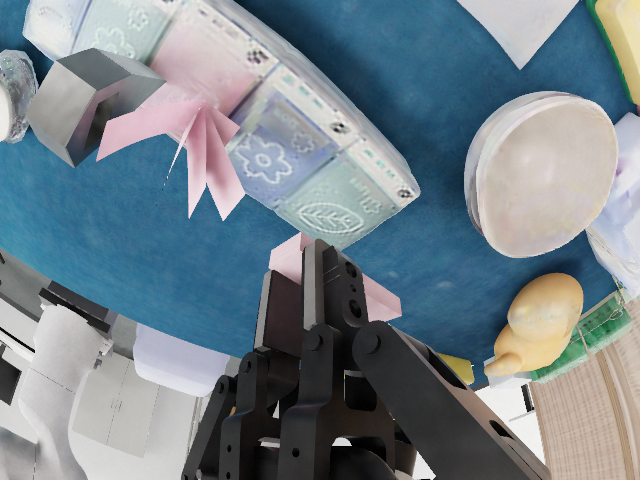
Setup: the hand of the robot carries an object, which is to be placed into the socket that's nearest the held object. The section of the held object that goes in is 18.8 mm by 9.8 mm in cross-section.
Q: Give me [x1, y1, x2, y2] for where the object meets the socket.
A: [80, 0, 440, 360]
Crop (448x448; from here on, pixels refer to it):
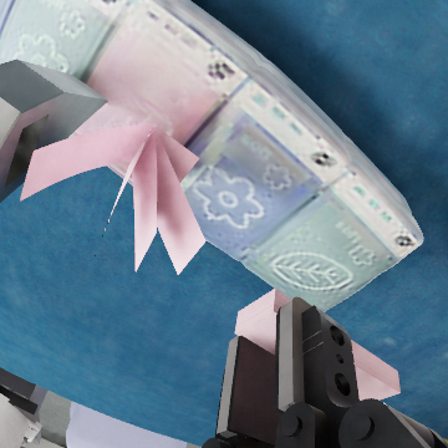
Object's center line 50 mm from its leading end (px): (348, 367)
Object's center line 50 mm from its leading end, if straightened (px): (353, 374)
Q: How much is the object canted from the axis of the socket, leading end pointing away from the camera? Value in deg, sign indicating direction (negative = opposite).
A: -4.9
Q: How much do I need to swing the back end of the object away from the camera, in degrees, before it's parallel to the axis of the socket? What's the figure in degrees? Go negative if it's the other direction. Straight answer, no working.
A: -4.9
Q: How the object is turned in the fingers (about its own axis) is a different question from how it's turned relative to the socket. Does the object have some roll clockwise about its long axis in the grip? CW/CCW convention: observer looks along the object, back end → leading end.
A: No
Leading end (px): (254, 311)
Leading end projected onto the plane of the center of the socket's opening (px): (22, 152)
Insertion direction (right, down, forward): [-0.72, -0.51, -0.47]
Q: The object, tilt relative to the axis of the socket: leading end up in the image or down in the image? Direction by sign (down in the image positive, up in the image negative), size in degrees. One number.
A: 1.3
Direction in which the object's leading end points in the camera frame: [-0.69, -0.48, -0.55]
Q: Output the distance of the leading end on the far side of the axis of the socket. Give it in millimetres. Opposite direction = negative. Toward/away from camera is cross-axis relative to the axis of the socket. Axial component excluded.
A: -1.6
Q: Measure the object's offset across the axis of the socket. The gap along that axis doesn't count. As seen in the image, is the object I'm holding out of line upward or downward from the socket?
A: downward
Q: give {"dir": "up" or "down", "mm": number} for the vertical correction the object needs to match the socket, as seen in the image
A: {"dir": "up", "mm": 0.7}
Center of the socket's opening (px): (25, 151)
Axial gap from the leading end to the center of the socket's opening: 87.8 mm
